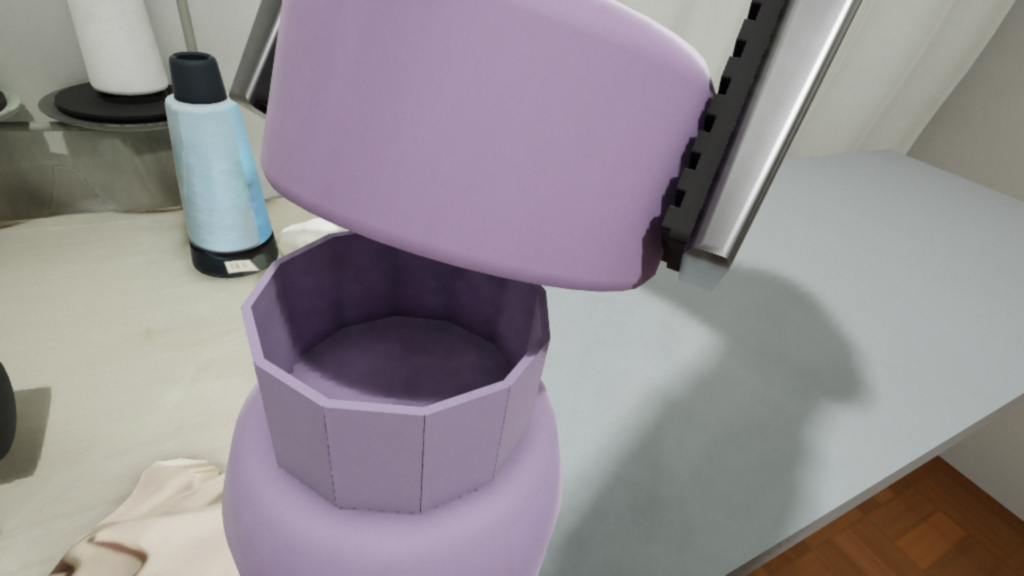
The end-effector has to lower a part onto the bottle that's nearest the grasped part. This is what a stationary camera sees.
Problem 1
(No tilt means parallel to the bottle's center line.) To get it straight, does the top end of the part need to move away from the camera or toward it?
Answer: Toward

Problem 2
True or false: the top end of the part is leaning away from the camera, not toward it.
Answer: True

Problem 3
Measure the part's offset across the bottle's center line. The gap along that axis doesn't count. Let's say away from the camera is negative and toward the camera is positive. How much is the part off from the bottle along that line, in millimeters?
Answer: +2 mm

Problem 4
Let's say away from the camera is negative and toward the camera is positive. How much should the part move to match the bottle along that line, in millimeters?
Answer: -2 mm

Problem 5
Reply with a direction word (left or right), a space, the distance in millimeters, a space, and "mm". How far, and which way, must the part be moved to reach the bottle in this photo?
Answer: left 9 mm

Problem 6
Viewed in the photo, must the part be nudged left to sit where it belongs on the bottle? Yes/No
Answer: Yes

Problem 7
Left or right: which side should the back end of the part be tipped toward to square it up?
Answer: Left

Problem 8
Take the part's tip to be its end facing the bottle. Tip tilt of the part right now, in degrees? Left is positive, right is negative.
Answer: +11.0°
